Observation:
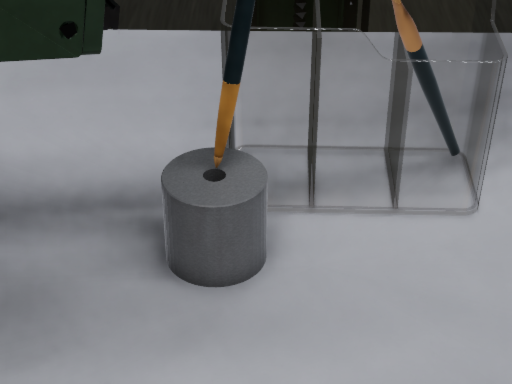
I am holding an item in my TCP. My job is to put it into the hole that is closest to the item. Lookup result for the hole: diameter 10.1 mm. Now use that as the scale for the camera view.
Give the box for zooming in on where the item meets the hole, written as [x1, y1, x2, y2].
[160, 120, 260, 220]
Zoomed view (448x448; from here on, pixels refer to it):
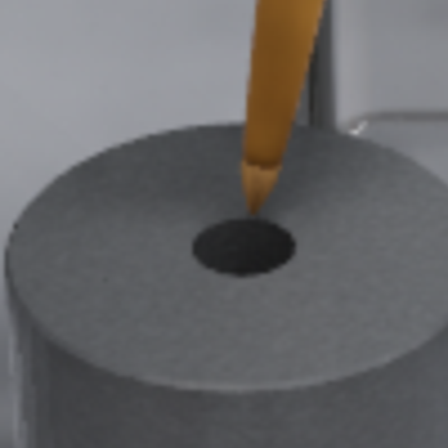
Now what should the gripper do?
Tilt the item's tail end 10° left and 5° closer to the camera, pivoting on its leading end. Shift the item 0.5 cm closer to the camera. Then guide it straight in.
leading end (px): [252, 216]
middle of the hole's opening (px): [243, 247]
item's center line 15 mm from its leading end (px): [276, 81]
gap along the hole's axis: 0.0 cm
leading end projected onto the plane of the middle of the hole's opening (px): [252, 218]
